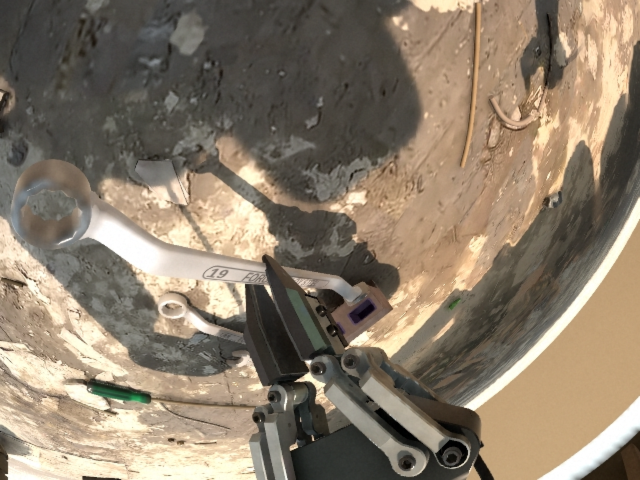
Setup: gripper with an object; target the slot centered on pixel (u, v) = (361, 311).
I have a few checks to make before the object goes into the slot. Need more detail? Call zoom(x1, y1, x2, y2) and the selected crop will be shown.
zoom(310, 250, 410, 350)
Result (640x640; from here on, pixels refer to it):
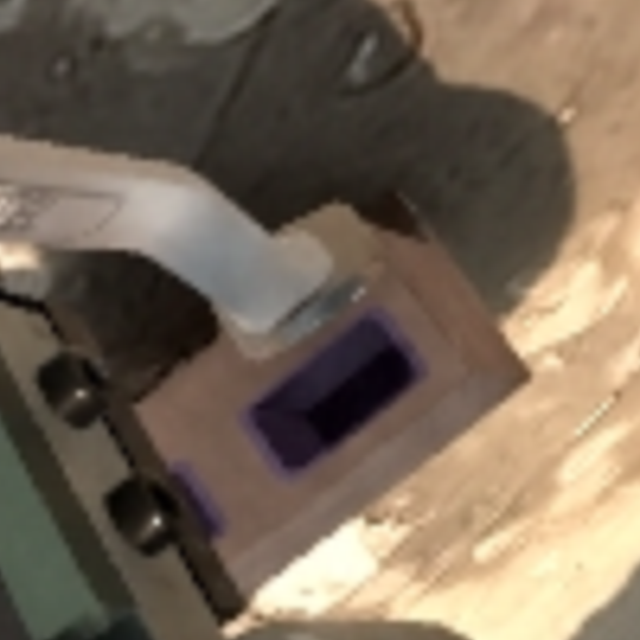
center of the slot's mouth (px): [331, 394]
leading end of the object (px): [322, 282]
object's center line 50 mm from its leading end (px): [215, 280]
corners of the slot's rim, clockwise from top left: [245, 412], [372, 311], [420, 375], [291, 477]
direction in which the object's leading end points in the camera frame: [0.41, 0.19, 0.89]

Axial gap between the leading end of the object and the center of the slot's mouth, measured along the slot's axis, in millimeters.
Unclear at this size: about 22 to 53 mm. A closer look would help.
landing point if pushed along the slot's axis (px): [371, 293]
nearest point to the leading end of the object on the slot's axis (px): [278, 392]
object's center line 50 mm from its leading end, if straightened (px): [201, 254]

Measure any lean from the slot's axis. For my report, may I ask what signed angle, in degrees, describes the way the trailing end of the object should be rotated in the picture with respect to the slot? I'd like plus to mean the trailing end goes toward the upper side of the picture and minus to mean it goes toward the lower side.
+4°

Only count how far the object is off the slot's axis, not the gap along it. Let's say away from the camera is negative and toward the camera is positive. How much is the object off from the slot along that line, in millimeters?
+4.5 mm

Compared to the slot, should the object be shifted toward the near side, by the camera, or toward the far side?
Toward the far side, 4.5 mm.

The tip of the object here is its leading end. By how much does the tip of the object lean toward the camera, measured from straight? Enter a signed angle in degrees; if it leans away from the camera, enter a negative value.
-3°

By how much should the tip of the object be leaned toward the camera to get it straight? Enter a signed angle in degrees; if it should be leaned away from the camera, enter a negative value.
3°
